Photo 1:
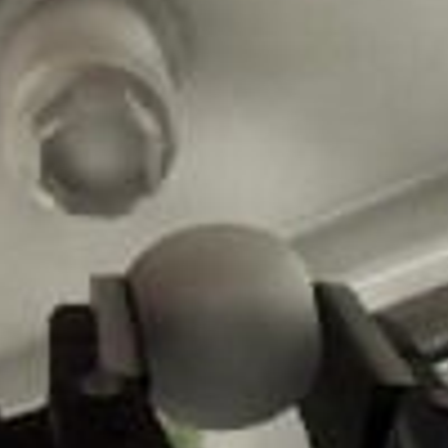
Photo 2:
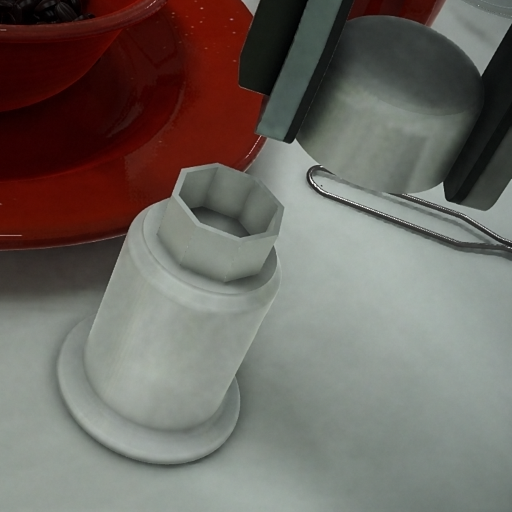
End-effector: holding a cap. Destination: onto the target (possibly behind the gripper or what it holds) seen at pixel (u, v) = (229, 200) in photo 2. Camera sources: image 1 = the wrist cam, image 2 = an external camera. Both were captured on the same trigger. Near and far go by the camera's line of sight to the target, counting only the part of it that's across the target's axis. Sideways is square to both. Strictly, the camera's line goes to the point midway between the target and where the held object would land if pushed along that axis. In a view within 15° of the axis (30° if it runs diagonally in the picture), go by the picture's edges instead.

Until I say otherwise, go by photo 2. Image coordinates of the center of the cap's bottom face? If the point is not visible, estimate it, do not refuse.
(370, 130)
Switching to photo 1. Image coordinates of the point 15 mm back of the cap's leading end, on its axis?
(226, 364)
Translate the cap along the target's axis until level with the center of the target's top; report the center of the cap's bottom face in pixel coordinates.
(184, 217)
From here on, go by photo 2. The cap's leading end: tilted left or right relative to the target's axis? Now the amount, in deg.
right, 0.4°
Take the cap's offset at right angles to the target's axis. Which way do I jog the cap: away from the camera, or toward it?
away
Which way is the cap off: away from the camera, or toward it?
toward
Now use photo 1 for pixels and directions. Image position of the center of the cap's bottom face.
(213, 305)
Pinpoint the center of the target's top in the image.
(97, 165)
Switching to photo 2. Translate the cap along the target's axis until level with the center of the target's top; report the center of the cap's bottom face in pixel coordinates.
(300, 258)
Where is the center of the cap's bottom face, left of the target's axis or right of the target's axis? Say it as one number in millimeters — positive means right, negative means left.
19.0
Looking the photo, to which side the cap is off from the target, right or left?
Right
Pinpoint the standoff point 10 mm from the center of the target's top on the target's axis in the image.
(244, 166)
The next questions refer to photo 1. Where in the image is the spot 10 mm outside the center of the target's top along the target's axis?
(100, 186)
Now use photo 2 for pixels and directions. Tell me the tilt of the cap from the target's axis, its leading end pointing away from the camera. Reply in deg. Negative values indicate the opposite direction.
7.1
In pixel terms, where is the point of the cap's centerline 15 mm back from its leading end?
(405, 67)
